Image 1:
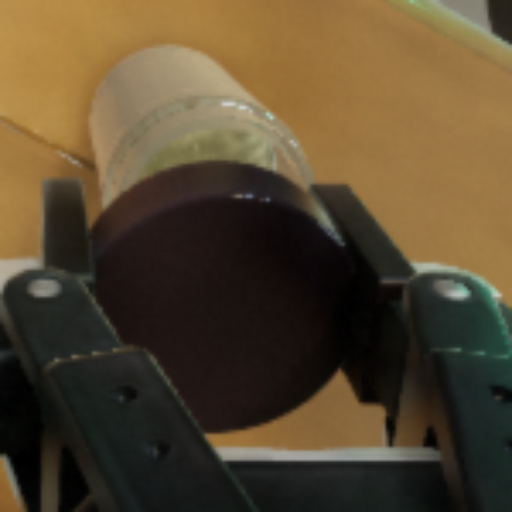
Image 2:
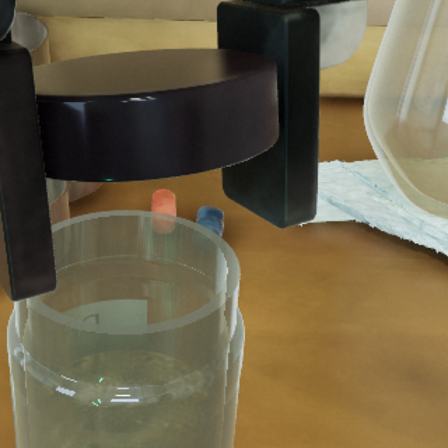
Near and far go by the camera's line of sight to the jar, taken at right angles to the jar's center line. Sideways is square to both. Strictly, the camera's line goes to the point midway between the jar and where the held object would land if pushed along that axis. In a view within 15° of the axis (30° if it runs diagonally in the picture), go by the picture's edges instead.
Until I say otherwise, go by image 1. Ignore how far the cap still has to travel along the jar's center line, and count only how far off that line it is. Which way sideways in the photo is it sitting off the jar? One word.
left

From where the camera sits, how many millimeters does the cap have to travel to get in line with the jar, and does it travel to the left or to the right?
6.5 mm, to the right

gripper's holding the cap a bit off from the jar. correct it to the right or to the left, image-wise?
to the right

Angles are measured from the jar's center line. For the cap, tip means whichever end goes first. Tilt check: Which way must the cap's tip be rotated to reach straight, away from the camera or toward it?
The tip must be rotated 10° away from the camera.

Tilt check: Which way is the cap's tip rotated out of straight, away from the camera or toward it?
The tip is rotated 10° toward the camera.

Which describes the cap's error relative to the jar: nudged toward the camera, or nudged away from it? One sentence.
It's nudged away from the camera.

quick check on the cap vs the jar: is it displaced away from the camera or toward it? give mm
away from the camera, 1.4 mm

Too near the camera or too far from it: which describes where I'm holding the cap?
Too far from it.
